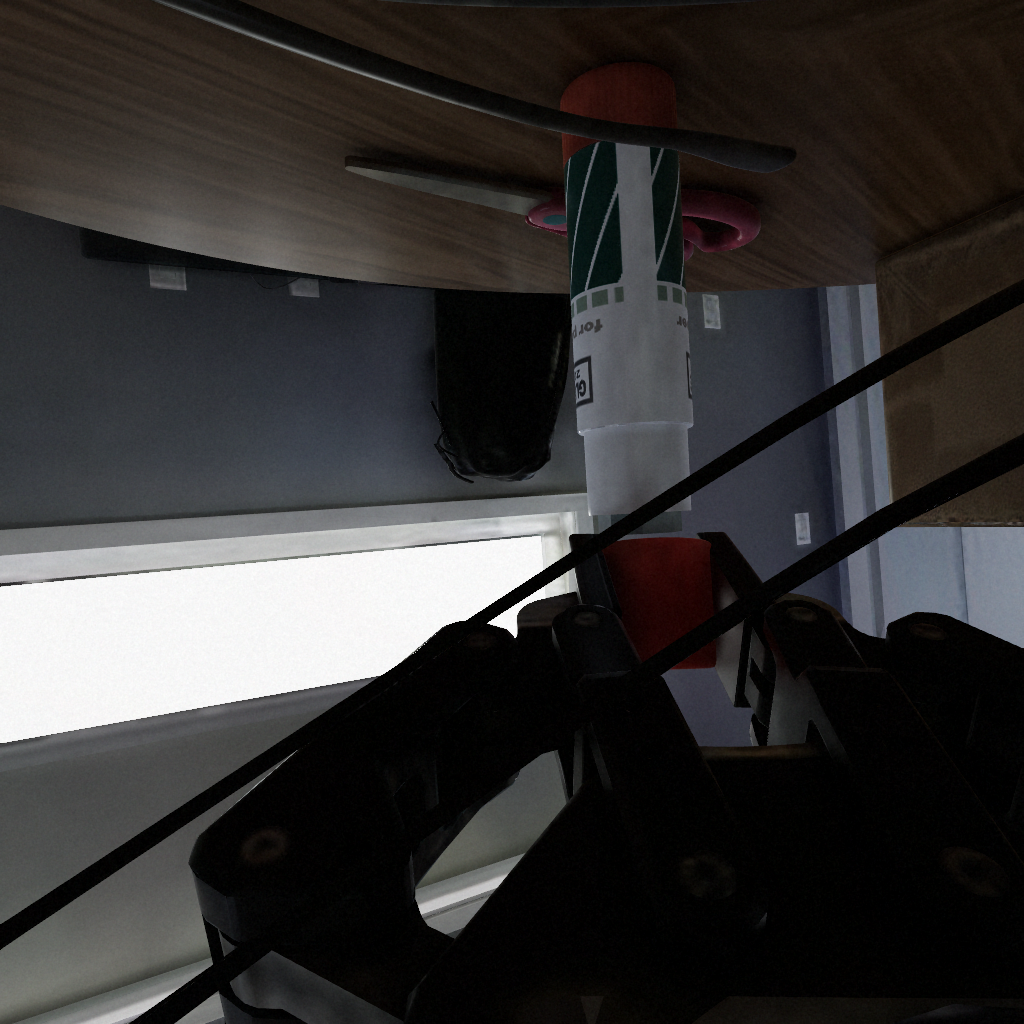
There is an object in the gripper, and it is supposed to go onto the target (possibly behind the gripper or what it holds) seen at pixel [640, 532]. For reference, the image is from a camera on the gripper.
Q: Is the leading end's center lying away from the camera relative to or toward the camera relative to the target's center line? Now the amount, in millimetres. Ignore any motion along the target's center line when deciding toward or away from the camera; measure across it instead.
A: Can't tell exactly from this view: probably between 26.0 mm toward and 4.0 mm away. I'd look again from closer, or from another side.

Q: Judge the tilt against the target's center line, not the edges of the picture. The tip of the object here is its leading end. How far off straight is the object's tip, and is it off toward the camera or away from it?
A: 11.2°, away from the camera

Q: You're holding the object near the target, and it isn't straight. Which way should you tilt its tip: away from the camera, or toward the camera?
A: toward

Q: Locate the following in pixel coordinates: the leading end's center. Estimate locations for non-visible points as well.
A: [649, 546]

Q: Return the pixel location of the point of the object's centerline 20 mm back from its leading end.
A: [655, 638]

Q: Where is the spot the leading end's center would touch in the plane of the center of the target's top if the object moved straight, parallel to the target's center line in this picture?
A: [649, 533]
